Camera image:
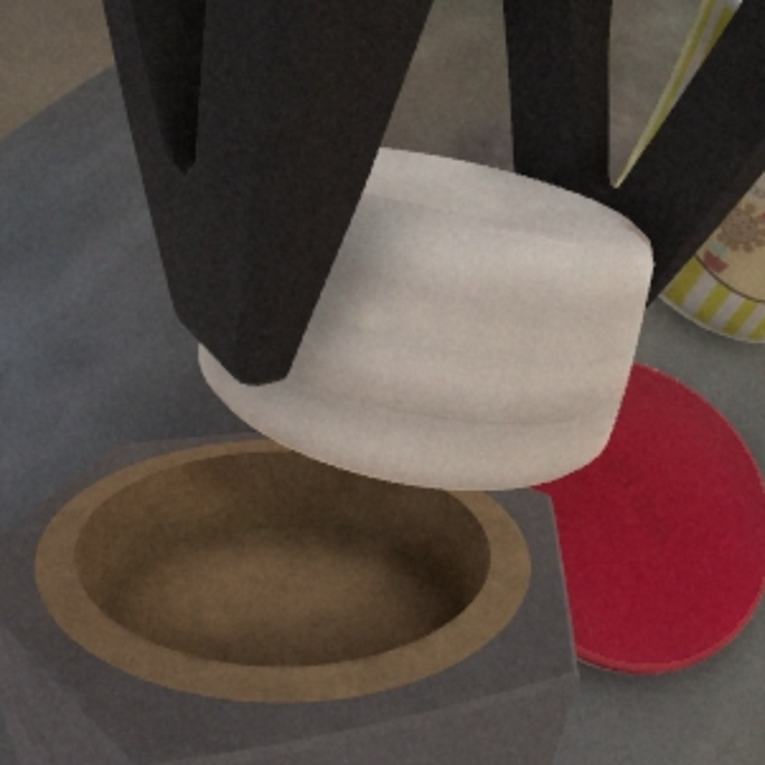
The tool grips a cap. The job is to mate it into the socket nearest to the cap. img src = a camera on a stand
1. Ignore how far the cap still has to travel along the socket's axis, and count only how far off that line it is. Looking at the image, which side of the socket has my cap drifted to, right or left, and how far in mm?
Right, 12.6 mm

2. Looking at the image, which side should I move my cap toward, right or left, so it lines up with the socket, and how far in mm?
Left, 12.6 mm

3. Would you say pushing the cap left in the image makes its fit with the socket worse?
No

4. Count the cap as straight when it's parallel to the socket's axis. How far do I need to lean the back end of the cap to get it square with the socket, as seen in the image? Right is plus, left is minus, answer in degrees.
-6.3°

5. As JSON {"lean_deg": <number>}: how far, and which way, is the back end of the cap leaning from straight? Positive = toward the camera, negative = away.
{"lean_deg": 8.8}
